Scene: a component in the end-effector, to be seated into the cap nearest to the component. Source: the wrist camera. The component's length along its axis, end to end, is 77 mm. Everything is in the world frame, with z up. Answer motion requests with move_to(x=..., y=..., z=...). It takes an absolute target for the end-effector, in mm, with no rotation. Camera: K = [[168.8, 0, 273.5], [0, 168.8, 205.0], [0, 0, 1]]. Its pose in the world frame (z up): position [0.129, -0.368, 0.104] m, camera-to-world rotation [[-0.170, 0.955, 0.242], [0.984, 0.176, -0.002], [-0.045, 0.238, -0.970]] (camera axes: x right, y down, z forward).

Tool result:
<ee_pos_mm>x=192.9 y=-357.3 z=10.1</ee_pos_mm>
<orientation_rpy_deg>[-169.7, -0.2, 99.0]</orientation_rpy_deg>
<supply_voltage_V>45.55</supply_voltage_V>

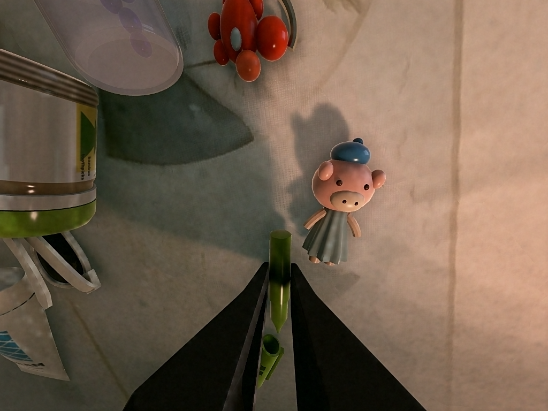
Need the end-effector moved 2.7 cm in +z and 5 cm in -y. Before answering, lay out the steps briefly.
Now at x=192.9 y=-357.3 z=10.1
Move by x=0.0 y=-50.0 z=27.0
x: 192.9 + 0.0 = 192.9
y: -357.3 - 50.0 = -407.3
z: 10.1 + 27.0 = 37.1
Answer: move_to(x=192.9, y=-407.3, z=37.1)
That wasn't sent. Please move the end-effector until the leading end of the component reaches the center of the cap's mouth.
move_to(x=205.1, y=-360.2, z=10.0)
